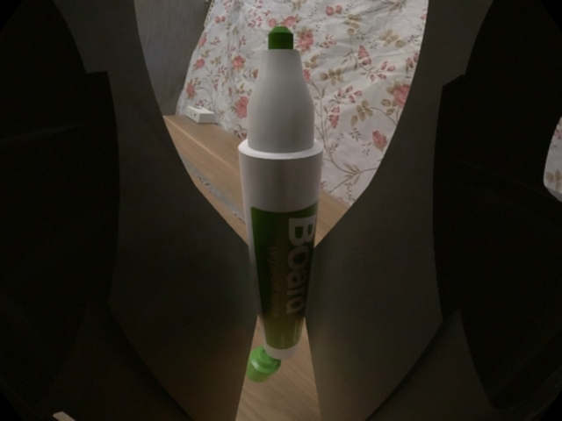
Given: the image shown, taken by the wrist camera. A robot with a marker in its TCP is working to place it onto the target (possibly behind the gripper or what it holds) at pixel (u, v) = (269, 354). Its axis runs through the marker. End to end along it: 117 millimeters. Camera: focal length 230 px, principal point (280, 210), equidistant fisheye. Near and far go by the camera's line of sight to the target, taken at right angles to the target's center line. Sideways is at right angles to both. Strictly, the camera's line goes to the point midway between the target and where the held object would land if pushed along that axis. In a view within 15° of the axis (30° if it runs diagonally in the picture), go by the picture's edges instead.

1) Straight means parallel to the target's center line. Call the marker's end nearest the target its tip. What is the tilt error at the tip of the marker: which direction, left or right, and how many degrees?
Right, 13°
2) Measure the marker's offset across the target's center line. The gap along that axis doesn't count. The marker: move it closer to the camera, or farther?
Closer
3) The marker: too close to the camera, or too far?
Too far
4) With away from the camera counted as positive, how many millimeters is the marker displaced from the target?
5 mm
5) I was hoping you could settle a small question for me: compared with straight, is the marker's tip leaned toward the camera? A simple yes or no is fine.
No
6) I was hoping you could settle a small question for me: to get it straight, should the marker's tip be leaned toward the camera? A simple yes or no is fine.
Yes
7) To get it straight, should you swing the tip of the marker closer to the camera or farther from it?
closer
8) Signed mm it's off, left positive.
-2 mm
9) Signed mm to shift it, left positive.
2 mm
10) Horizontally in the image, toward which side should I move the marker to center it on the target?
The left.
